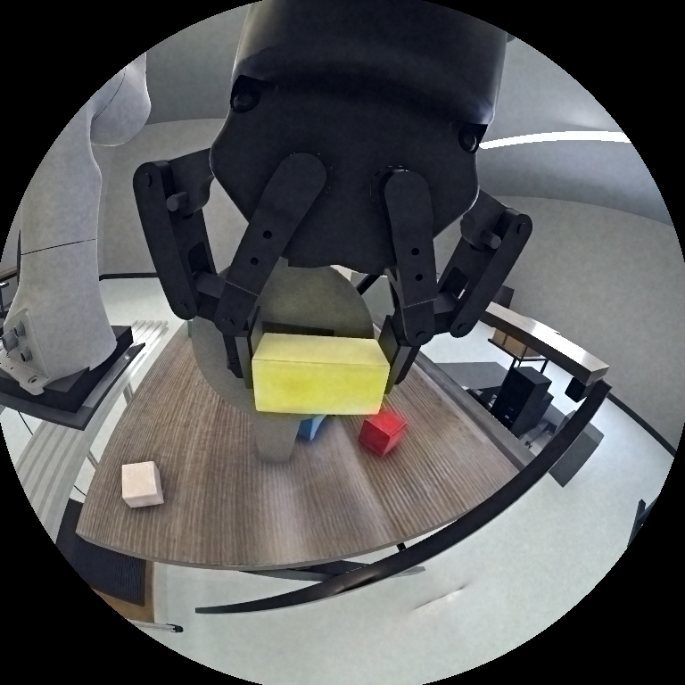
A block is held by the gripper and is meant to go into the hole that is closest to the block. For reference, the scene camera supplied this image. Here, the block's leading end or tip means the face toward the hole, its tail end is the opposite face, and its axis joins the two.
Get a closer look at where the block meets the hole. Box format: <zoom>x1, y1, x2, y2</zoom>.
<zoom>170, 200, 460, 490</zoom>
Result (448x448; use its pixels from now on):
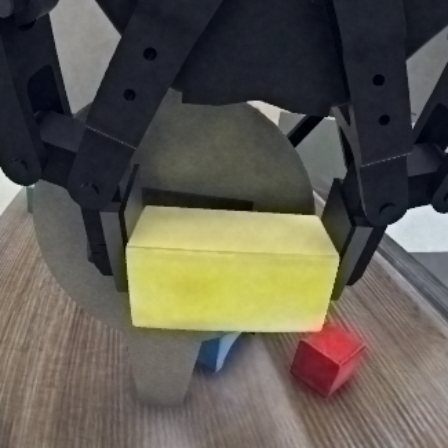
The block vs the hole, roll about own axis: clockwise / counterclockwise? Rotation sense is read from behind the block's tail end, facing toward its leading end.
counterclockwise
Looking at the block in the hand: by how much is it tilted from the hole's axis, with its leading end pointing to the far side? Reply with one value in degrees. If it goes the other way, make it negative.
-1.0
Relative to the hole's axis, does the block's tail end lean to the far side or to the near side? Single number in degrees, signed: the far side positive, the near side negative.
1.0
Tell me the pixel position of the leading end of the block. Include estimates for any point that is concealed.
x=229, y=246
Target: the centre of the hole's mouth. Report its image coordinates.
x=169, y=233
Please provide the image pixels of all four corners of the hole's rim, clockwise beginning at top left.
x=86, y=180, x=262, y=202, x=246, y=280, x=87, y=262
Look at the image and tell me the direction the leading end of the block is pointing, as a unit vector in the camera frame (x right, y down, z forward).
[-0.13, -0.44, 0.89]
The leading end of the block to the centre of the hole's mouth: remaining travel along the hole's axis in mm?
7.9 mm
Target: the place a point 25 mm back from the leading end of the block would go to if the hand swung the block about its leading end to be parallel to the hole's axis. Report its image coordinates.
x=233, y=286
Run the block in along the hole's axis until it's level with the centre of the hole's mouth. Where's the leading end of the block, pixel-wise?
x=228, y=236
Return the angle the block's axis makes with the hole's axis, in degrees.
1.0°
